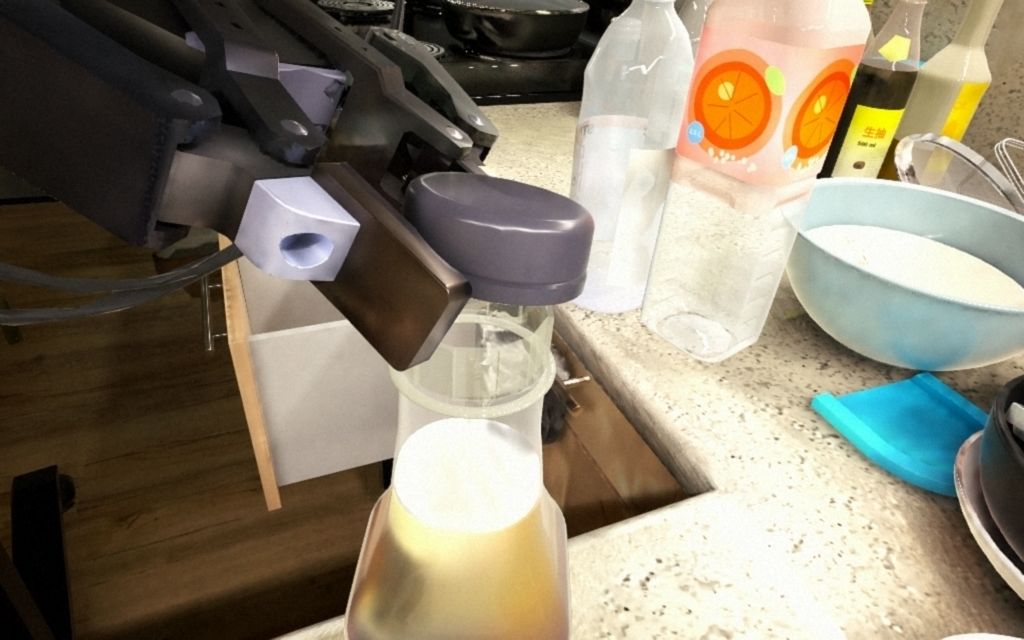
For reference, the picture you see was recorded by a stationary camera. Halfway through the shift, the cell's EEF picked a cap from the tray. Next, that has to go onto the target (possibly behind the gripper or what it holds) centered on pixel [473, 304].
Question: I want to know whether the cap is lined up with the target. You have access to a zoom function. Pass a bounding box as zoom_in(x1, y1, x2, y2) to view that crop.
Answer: zoom_in(290, 120, 630, 460)
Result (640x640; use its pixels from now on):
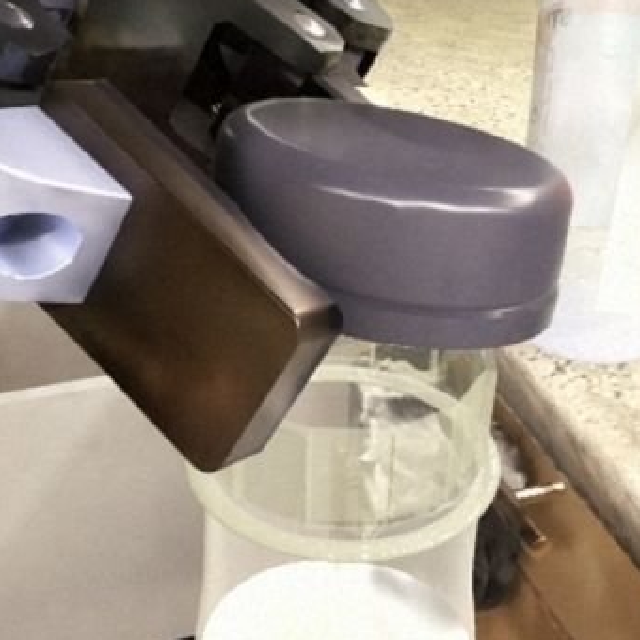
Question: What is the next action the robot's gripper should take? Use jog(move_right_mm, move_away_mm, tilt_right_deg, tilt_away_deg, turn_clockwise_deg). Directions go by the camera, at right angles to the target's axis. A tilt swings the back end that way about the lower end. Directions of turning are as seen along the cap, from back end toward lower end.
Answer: jog(-3.1, -2.4, -7, -10, 0)
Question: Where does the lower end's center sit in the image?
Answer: x=376, y=277
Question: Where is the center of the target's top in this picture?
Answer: x=346, y=347
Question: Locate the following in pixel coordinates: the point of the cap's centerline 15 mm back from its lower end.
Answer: x=401, y=148
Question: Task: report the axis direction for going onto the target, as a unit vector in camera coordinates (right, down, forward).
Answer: [-0.07, 0.83, 0.56]
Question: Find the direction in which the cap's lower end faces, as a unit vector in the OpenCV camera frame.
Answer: [-0.19, 0.90, 0.39]
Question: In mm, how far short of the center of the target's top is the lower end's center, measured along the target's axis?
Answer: 8 mm
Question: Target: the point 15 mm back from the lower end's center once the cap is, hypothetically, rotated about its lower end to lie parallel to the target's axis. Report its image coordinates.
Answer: x=383, y=154
